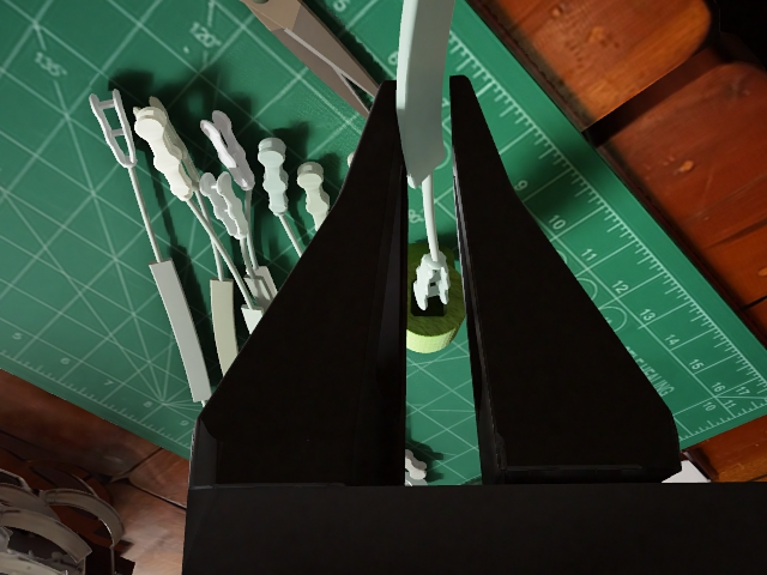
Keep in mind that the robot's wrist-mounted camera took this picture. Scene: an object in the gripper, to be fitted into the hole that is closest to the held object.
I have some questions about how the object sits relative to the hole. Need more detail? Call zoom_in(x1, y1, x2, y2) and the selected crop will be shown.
zoom_in(380, 230, 500, 350)
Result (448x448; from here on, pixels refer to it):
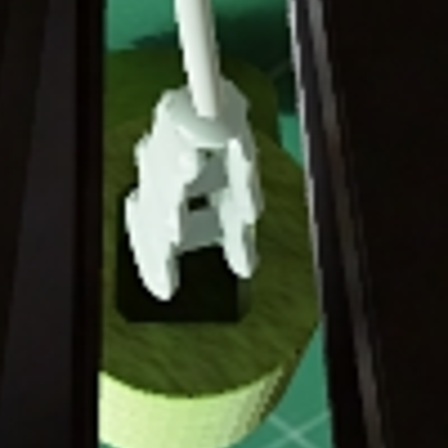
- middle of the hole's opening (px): (184, 252)
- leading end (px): (188, 249)
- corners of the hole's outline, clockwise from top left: (116, 181), (254, 184), (253, 325), (113, 321)
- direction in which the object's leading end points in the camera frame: [-0.03, 0.37, 0.93]

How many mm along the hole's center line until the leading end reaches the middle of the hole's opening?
Can't tell exactly when looking along the axis: probably 0 to 20 mm. A side view would settle it.
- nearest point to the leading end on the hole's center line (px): (189, 228)
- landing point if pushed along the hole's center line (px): (183, 273)

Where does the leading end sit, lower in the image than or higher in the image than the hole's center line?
lower

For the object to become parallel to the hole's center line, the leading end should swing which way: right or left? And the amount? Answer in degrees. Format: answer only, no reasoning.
right, 3 degrees

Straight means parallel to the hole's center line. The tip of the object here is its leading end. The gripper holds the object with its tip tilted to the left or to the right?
The tip is tilted to the left.

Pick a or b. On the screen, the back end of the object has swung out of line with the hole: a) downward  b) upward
b

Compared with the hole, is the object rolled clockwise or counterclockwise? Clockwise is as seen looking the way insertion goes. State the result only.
counterclockwise
